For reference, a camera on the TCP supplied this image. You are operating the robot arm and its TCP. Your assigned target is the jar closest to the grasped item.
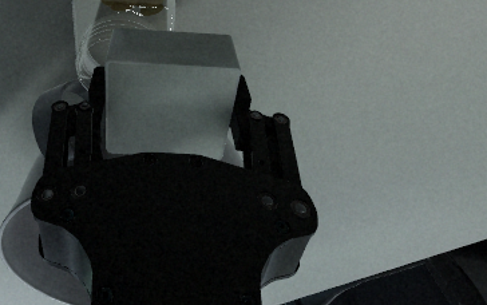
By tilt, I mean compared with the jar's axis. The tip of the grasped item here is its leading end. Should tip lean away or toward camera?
toward
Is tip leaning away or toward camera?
away
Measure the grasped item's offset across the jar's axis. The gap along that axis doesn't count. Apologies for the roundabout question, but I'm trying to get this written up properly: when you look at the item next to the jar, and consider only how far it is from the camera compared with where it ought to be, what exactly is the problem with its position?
It's too close to the camera
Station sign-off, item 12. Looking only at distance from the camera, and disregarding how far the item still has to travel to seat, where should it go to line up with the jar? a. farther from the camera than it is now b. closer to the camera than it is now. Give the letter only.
a
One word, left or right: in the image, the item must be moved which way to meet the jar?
left
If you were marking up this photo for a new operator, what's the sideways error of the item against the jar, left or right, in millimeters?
Right, 25.8 mm
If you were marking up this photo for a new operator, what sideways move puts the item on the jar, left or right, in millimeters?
Left, 25.8 mm
